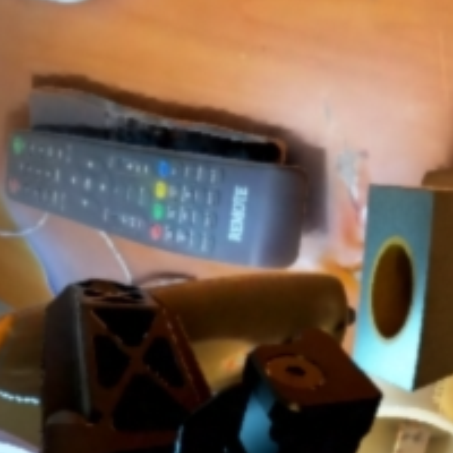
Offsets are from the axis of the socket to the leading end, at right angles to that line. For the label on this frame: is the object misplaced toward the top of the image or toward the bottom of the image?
Bottom

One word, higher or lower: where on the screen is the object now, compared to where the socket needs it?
lower

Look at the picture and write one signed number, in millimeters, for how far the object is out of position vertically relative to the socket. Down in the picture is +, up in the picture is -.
+5.7 mm
